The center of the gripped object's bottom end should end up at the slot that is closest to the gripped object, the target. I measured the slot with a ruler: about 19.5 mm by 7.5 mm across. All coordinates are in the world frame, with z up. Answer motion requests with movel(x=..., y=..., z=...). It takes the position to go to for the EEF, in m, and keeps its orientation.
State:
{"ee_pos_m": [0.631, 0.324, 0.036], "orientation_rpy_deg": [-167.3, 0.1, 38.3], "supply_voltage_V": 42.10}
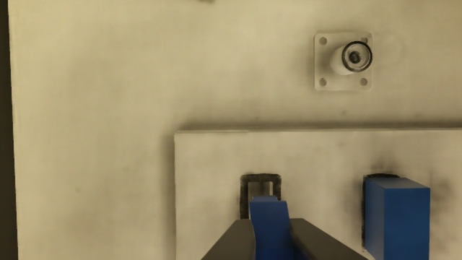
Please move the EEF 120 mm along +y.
movel(x=0.631, y=0.444, z=0.036)
